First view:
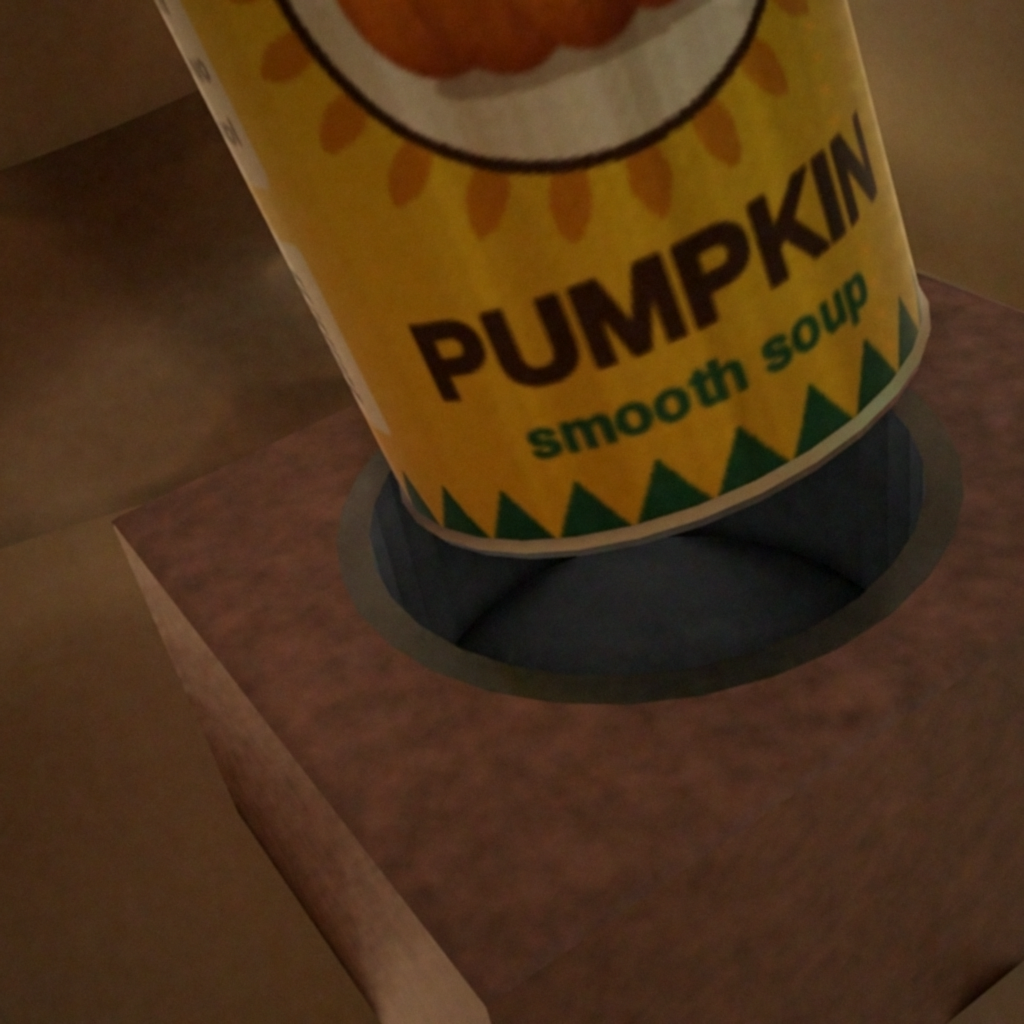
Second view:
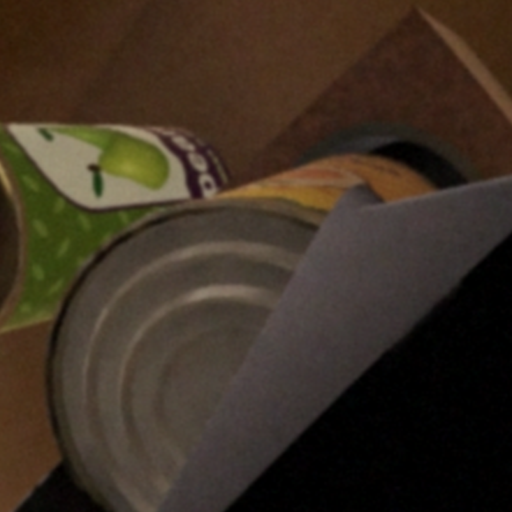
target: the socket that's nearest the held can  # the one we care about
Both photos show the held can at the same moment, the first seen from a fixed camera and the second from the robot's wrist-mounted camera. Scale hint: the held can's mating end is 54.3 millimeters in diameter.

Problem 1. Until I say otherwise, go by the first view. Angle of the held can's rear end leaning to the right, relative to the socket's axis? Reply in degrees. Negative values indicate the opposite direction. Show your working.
Leading end at [652, 390]
30 mm back along its center line: [546, 107]
If it were straight, that would be at [615, 96]
The difference has a component of 70.1 px to the left
At about 11.43 px/mm, that's 70.1 / 11.43 = 6.1 mm
Its rear end leans asin(6.1 / 30) = 12° that way, so its leading end points to the right
So: -12
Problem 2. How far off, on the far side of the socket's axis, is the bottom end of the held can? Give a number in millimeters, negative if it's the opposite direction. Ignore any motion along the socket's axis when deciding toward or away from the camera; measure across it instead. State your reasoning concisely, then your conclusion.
The first view: leading end at [652, 390], socket at [638, 483]
The second view: leading end at [356, 269], socket at [379, 252]
Let g be the gap along the axis, d the offset away from the first view's camera, and s the offset to the right in the first view
s ≈ 2.7 mm
In the first view it looks 9.0 mm out along the axis: 0.82 g + 0.58 d - 0.01 s = 9.0
In the second view it looks 2.1 mm across the axis (down is positive): 0.96 d - 0.29 s = 2.1
Solving: g = 8.9 mm, d = 3.0 mm
So: 3.0
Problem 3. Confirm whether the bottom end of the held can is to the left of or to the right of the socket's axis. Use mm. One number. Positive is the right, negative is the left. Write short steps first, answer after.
Leading end at [652, 390], socket at [638, 483]
Gap along the axis ≈ 9.0 mm
Pushed straight in, it lands at [662, 463]
Its miss has a component of 26.6 px to the right
Scale that way ≈ 9.77 px/mm
Offset = 26.6 / 9.77 = 2.7 mm
So: 2.7
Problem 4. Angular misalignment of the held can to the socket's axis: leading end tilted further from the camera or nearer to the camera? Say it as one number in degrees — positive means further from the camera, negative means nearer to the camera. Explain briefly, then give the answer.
If it were straight, the held can would be seen about 59° from end-on
It's seen about 64° from end-on
Its rear end leans 64 - 59 = 5° further from the camera, so its leading end points nearer to the camera
So: -5
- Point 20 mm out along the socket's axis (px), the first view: [613, 310]
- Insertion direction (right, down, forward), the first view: [0.17, 0.80, 0.58]
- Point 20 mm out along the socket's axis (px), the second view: [349, 262]
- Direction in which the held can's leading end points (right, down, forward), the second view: [0.33, -0.20, 0.92]
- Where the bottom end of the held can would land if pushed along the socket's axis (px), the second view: [370, 264]
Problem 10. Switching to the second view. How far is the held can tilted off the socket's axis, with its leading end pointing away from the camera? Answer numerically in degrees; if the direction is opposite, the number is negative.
10
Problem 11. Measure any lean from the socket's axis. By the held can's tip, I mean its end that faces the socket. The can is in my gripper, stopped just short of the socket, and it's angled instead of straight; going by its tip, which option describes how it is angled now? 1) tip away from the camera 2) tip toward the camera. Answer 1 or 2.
1
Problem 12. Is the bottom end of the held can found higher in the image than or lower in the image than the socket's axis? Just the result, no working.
Lower
